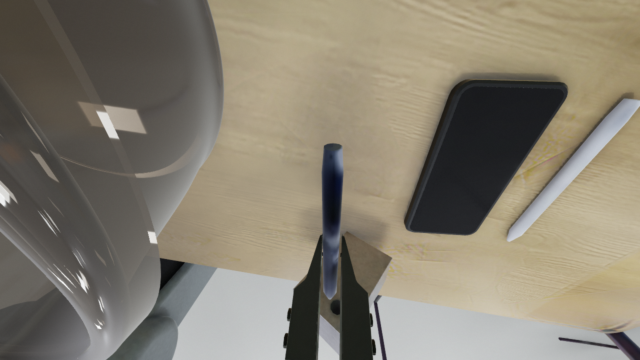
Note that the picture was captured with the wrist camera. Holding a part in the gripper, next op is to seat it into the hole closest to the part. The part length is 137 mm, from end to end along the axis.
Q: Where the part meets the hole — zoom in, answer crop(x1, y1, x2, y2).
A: crop(280, 250, 380, 350)
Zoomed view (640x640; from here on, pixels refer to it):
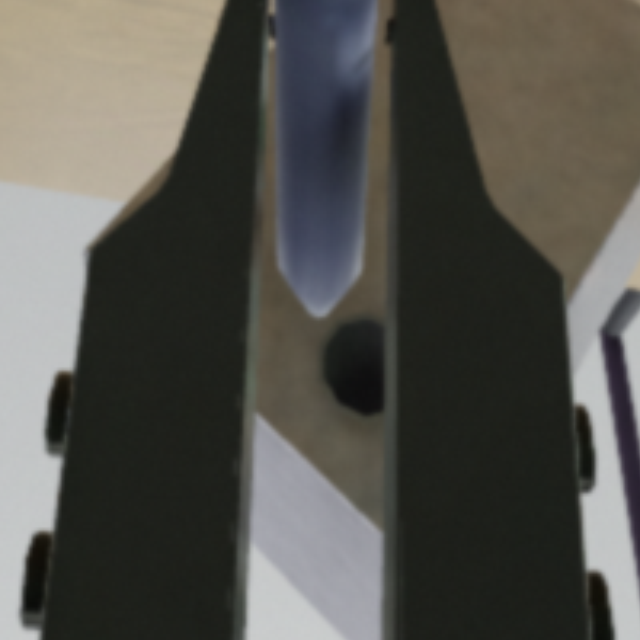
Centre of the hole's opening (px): (366, 365)
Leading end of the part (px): (318, 303)
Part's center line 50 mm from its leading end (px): (324, 76)
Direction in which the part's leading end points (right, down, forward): [0.02, 0.84, 0.55]
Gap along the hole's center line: 21.8 mm
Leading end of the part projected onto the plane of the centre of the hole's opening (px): (317, 378)

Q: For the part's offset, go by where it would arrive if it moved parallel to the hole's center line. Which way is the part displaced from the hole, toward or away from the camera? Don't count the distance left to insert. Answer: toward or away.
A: toward
